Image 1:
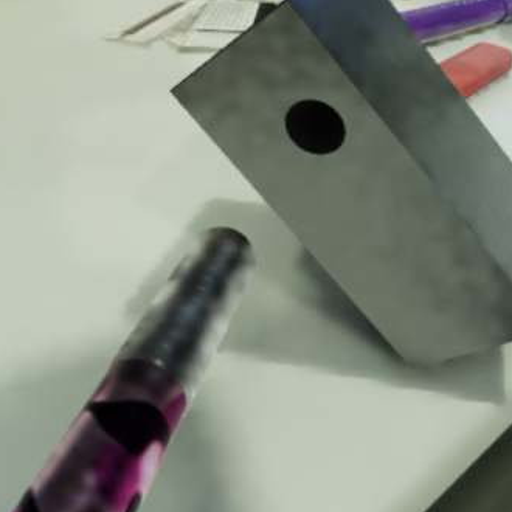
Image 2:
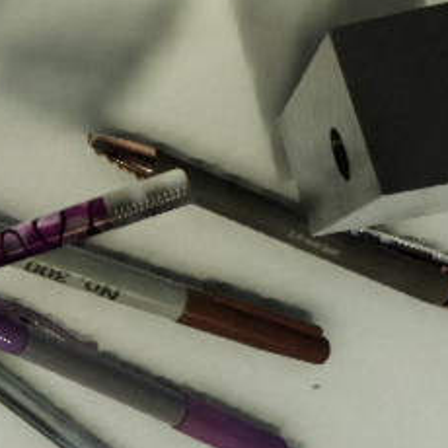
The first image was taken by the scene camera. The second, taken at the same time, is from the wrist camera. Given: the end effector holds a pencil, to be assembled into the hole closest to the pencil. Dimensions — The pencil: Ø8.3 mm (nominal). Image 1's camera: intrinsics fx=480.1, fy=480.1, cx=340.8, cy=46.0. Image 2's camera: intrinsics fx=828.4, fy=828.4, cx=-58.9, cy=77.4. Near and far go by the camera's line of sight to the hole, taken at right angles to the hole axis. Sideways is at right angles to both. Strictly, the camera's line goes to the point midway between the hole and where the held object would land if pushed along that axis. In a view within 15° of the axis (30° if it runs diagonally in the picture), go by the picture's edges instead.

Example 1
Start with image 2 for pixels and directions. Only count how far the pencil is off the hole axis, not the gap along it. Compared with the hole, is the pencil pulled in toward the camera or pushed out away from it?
Pulled in

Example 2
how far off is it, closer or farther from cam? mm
closer, 1.9 mm

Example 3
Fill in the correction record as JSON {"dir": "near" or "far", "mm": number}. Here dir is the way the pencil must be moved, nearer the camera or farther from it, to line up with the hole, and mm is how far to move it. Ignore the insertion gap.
{"dir": "far", "mm": 1.9}

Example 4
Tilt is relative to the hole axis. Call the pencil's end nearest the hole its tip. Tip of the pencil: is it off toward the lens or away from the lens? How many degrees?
Away from the lens, 2.4°

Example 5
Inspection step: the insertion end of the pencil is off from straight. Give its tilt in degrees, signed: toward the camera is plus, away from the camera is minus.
-2.4°

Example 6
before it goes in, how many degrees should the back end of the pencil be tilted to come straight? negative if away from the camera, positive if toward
-2.4°

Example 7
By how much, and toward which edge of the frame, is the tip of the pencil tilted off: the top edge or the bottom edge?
7.7° toward the top edge

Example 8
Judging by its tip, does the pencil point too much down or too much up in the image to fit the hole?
up
